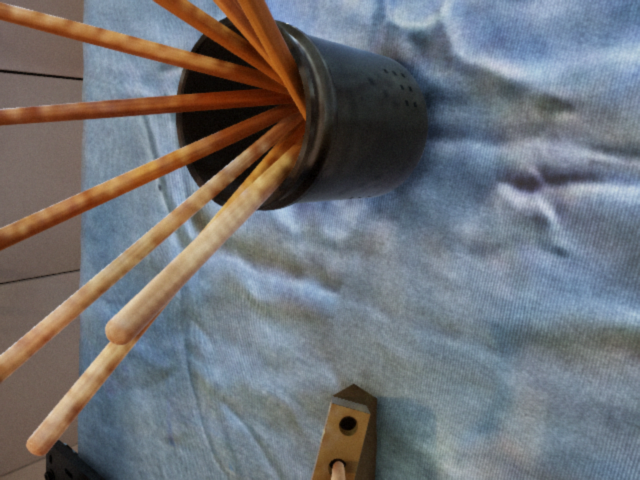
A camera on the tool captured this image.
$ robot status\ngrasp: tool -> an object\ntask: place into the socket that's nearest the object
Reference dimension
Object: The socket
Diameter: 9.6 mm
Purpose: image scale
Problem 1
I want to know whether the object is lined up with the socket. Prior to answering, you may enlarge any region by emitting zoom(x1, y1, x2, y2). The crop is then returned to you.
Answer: zoom(280, 380, 380, 480)
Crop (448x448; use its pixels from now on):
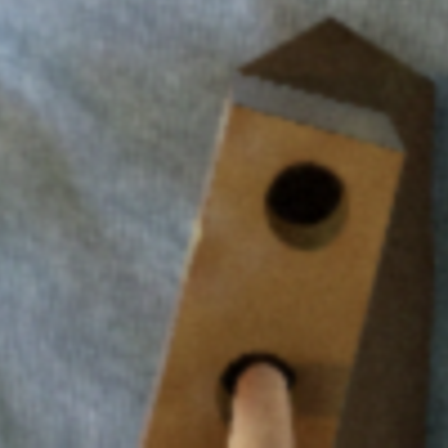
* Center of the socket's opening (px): (258, 397)
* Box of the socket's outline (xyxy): [215, 352, 301, 443]
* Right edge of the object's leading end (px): (287, 389)
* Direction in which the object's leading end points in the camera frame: [0.03, 0.24, 0.97]
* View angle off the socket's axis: 11.7°

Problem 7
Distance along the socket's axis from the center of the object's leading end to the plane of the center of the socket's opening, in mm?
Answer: Unclear when looking along the axis: about 0 to 11 mm. A look from the side would settle it.
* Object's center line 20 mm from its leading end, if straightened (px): (263, 431)
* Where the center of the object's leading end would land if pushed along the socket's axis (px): (262, 388)

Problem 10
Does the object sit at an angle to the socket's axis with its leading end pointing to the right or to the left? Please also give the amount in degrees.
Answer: Right, 0.5°

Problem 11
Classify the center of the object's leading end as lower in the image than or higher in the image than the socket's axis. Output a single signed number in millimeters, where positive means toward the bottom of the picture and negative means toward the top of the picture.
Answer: -1.0

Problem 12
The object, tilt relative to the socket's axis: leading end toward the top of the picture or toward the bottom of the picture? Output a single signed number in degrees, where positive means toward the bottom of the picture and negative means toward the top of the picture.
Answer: 3.4

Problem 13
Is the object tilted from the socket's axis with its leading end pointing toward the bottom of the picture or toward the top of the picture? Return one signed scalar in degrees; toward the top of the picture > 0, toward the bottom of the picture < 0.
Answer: -3.4
